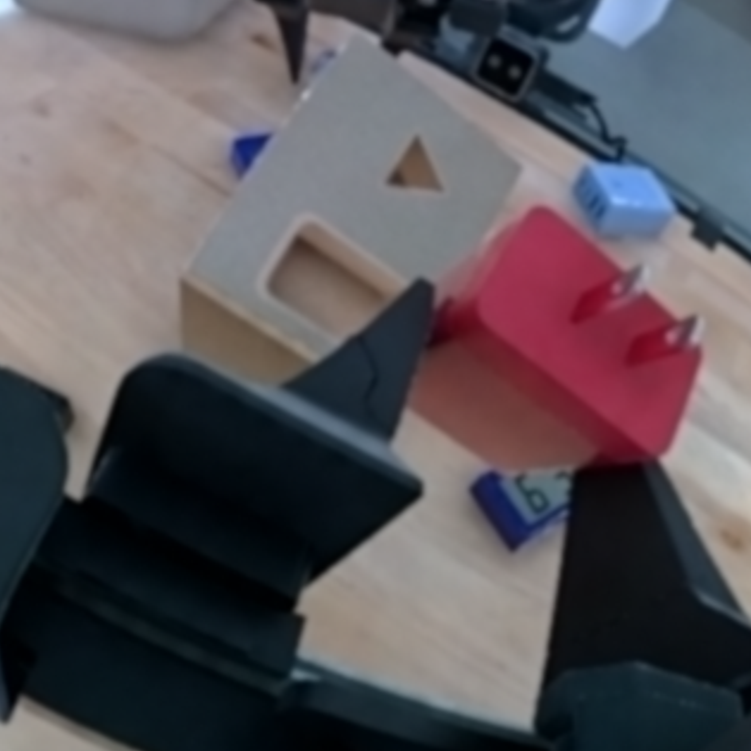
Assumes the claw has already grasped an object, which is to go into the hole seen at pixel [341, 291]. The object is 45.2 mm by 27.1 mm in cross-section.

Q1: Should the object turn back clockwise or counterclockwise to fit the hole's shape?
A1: counterclockwise
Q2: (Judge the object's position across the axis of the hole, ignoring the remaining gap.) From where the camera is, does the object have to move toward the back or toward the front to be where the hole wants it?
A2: front
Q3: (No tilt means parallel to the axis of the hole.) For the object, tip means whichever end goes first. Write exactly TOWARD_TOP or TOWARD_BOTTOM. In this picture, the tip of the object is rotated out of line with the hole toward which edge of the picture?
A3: TOWARD_BOTTOM
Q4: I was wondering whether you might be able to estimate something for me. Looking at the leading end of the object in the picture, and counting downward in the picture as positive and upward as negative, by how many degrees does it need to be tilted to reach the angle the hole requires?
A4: -14.4°
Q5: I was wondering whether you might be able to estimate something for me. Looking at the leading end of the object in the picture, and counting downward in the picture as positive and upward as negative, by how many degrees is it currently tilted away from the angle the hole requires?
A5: +14.4°
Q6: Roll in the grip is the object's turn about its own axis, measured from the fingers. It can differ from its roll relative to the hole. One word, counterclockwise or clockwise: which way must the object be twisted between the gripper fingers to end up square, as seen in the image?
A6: counterclockwise
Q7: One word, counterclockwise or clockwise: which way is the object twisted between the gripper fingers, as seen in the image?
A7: clockwise
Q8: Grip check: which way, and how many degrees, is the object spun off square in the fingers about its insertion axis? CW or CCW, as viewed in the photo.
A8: CW 6.7°
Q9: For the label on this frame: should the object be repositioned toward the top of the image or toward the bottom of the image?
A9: Top
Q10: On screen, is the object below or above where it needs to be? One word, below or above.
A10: below
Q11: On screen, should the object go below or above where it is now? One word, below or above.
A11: above
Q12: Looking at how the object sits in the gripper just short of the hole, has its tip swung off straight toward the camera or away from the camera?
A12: Its tip has swung 3.1° away from the camera.
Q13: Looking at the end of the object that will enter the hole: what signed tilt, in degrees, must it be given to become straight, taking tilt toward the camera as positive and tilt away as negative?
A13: 3.1°
